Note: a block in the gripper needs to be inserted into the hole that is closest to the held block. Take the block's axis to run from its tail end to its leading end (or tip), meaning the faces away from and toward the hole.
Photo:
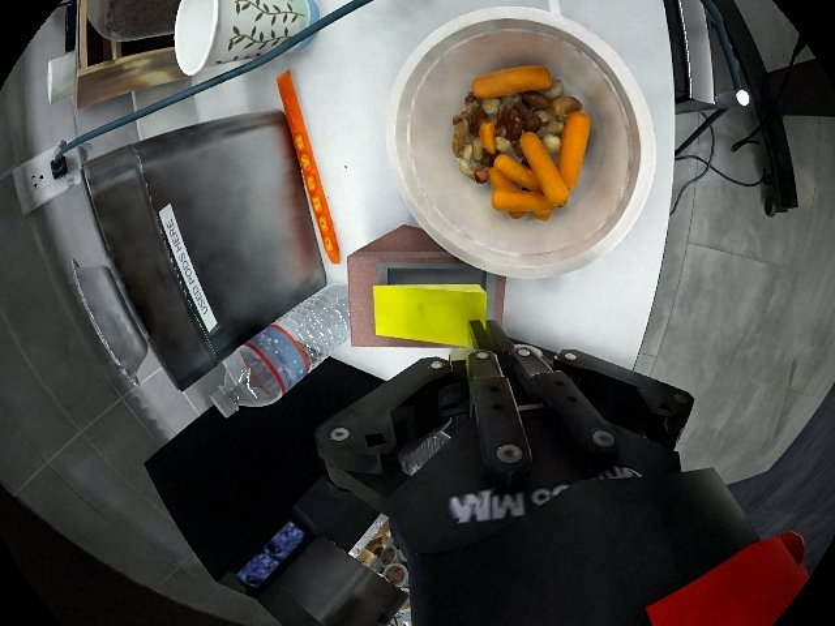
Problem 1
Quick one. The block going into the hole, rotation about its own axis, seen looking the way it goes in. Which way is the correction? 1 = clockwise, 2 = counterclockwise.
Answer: 1
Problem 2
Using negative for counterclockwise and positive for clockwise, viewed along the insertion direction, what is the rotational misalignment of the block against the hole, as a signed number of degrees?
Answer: -2°
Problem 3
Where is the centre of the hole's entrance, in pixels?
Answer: (437, 294)
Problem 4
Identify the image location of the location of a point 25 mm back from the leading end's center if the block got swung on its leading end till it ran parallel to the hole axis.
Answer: (427, 324)
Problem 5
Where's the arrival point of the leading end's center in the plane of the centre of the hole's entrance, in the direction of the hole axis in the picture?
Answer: (425, 295)
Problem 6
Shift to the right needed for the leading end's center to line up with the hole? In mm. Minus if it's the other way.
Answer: 8.2
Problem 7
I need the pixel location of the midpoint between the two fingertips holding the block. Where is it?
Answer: (480, 337)
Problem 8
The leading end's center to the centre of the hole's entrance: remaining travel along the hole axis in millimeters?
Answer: Unclear at this size: about 12 to 35 mm. A closer look would settle it.
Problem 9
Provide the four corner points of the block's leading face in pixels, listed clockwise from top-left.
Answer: (373, 285), (478, 284), (477, 333), (375, 334)
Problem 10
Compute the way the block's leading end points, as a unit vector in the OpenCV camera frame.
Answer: [0.00, -0.25, 0.97]
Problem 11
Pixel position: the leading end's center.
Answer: (426, 309)
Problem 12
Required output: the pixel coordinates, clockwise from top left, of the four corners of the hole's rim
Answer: (387, 268), (487, 269), (483, 320), (388, 319)
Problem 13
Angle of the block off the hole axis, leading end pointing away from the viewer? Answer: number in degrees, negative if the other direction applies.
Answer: 4
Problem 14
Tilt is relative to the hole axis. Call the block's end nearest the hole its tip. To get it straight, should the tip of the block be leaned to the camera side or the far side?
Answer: Lean it 4° to the camera side.
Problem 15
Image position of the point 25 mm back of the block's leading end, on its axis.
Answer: (427, 321)
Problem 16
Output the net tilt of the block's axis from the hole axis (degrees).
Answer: 4°
